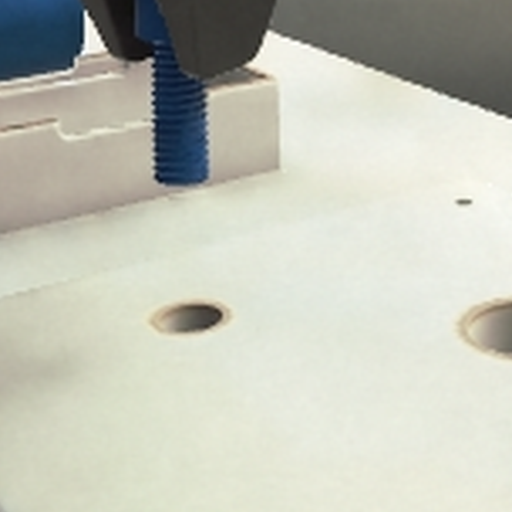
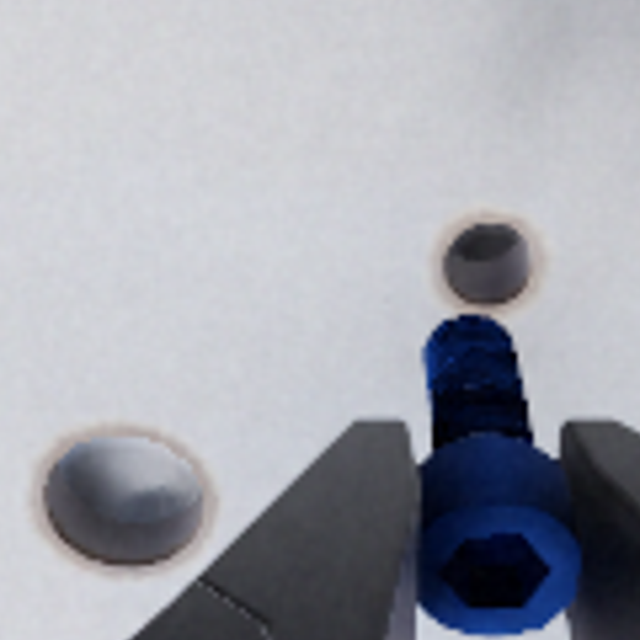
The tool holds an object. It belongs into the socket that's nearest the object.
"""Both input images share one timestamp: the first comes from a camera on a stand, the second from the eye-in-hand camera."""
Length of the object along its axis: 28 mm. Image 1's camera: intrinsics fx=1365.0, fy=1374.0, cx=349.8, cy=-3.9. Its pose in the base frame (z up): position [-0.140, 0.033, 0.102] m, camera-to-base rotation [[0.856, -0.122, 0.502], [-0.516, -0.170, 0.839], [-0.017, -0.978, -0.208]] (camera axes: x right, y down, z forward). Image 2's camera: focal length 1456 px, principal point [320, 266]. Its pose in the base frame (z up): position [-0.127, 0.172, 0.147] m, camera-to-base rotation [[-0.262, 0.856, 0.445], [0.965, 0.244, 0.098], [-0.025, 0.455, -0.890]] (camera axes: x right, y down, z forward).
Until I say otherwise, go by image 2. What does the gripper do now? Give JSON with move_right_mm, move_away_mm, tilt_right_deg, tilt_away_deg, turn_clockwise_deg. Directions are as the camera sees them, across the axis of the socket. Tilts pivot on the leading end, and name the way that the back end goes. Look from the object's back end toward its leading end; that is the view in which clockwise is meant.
{"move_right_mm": 3.0, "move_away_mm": 4.0, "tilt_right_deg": 0, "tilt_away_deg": -3, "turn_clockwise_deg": 0}

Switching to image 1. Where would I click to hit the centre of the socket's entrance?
[190, 317]

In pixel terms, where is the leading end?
[181, 179]

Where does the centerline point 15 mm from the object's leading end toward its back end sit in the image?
[180, 72]

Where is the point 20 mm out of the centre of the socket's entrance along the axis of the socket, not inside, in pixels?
[184, 185]

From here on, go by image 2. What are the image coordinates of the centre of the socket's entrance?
[488, 265]

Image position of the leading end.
[468, 350]

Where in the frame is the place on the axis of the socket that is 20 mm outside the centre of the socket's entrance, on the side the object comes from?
[506, 368]

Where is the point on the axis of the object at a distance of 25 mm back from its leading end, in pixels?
[492, 542]

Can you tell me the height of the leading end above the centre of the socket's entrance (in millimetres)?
22.7 mm

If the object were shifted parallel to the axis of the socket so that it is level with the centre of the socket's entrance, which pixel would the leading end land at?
[453, 234]

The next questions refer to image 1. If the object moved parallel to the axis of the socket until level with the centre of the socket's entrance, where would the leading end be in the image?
[188, 333]
